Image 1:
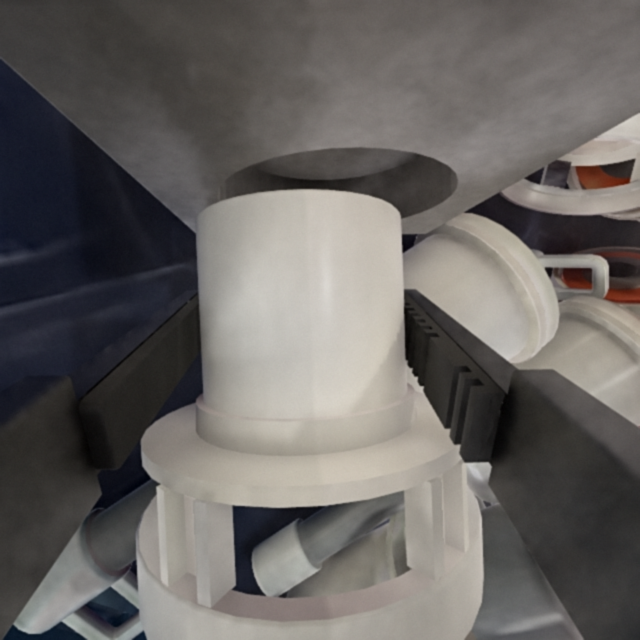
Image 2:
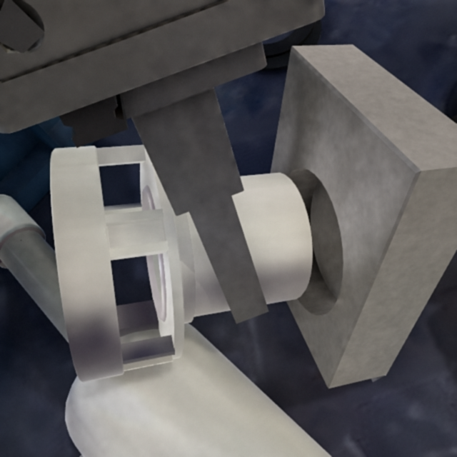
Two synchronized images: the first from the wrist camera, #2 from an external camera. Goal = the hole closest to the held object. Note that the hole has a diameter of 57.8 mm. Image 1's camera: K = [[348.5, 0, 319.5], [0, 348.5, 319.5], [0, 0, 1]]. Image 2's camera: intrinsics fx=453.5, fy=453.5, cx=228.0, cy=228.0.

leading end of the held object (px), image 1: (299, 224)
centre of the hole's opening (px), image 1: (335, 201)
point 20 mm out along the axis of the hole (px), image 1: (338, 280)
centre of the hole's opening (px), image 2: (305, 241)
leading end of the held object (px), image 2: (284, 235)
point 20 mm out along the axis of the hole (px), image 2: (257, 248)
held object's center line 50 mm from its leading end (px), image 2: (163, 251)
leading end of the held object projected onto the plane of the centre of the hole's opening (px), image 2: (294, 234)
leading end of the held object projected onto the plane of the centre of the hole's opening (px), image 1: (298, 206)
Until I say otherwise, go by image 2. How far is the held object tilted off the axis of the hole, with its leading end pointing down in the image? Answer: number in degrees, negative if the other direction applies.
0
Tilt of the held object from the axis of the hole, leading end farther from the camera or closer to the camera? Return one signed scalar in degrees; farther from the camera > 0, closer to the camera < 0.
0
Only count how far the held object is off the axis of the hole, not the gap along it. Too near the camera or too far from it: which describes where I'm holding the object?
Too far from it.
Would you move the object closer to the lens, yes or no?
Yes
